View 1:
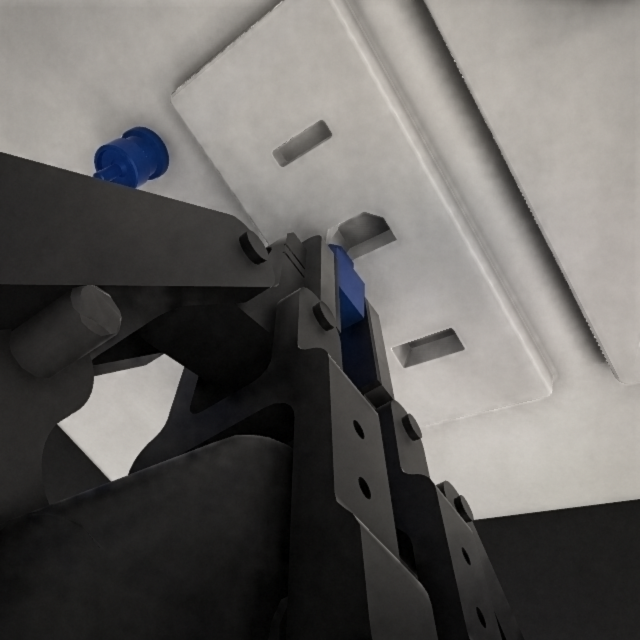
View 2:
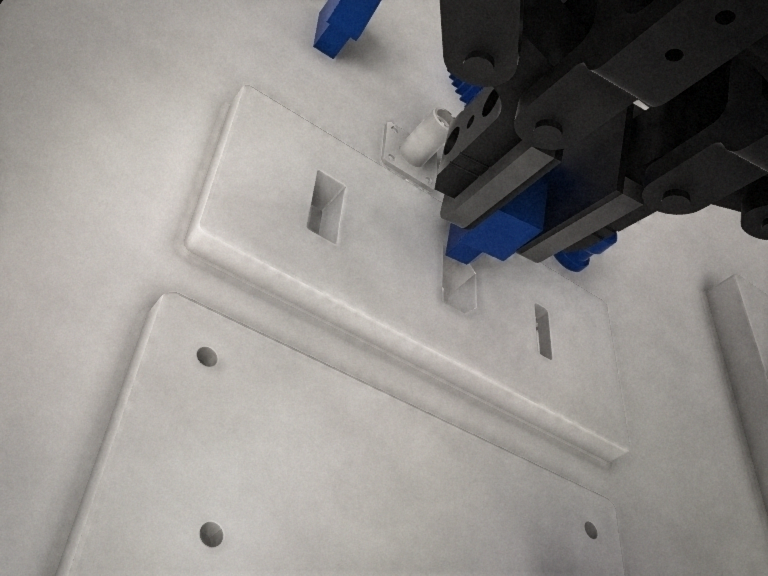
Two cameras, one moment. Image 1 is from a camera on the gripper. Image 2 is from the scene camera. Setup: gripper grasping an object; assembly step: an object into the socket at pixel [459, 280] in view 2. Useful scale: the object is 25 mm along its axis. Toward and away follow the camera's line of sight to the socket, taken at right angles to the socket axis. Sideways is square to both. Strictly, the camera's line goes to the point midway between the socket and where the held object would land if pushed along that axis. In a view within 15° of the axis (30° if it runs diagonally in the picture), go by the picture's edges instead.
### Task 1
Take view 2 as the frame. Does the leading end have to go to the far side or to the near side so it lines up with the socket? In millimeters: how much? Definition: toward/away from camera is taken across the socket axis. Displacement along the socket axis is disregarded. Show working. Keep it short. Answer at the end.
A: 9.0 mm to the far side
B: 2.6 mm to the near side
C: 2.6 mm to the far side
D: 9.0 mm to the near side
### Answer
View 2: leading end at (464, 233), socket at (459, 280)
View 1: leading end at (319, 267), socket at (356, 237)
Let g be the gap along the axis, d the offset away from view 2's camera, and s the offset downward in view 2
s ≈ -7.9 mm
In view 2 it looks 8.1 mm out along the axis: 0.83 g + 0.56 d + 0.01 s = 8.1
In view 1 it looks -3.6 mm across the axis (right is positive): -0.86 d - 0.52 s = -3.6
Solving: g = 3.8 mm, d = 9.0 mm
Answer: D
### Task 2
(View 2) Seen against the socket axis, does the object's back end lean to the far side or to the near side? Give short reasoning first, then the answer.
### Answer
If it were straight, the object would be seen about 58° from end-on
It's seen about 43° from end-on
Its back end leans 58 - 43 = 15° to the near side, so its leading end points to the far side
Answer: near side
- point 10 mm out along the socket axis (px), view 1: (343, 255)
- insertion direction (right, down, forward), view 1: [0.34, -0.54, 0.77]
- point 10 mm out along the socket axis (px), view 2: (487, 257)
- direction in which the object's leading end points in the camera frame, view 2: [-0.44, 0.39, 0.81]
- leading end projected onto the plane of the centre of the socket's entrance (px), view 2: (454, 242)
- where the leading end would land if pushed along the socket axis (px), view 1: (324, 260)
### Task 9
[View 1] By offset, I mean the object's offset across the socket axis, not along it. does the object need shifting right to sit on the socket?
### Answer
yes
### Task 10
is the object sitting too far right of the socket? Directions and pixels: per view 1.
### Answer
no
